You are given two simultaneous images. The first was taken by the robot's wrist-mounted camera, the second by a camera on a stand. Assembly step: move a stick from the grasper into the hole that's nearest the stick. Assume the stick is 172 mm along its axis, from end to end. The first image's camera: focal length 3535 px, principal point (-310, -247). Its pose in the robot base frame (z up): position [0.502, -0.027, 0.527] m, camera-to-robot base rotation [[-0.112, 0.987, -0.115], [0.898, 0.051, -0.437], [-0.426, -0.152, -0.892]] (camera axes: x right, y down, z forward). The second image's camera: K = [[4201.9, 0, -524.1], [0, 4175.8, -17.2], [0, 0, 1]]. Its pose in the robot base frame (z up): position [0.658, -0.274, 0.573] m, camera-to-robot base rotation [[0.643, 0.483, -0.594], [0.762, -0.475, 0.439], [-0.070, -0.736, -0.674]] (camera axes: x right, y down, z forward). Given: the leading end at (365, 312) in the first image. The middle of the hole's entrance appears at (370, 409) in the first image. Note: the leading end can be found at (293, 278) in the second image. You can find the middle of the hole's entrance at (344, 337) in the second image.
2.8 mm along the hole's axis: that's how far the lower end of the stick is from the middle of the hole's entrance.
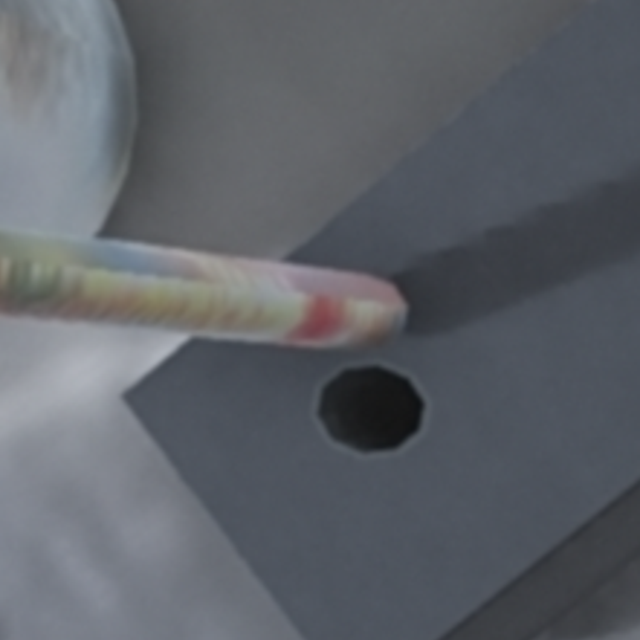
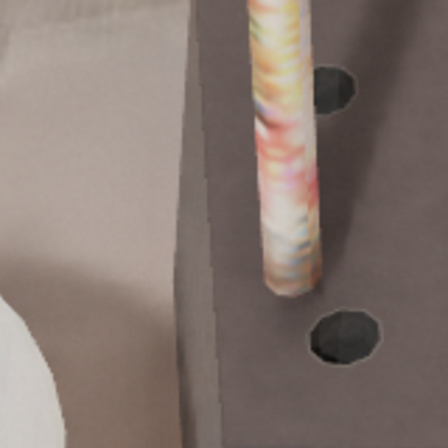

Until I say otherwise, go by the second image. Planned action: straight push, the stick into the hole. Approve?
Not yet. Tilt the stick's rear end 5° right and 5° farther from the camera, pivoting on its leading end. Move the stick 4.6 mm right and 3.4 mm closer to the camera. Then push it straight in.
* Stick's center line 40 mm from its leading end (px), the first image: (74, 281)
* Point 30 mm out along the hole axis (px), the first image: (226, 416)
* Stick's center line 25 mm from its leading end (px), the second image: (282, 79)
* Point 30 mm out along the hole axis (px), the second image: (371, 76)
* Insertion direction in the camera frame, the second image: [0.07, 0.74, 0.67]
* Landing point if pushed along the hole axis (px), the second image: (291, 301)
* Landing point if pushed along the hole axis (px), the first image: (377, 313)

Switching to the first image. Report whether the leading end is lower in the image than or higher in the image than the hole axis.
Higher

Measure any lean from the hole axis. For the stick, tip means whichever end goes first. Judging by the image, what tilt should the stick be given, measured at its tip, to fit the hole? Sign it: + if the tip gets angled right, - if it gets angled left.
-7°
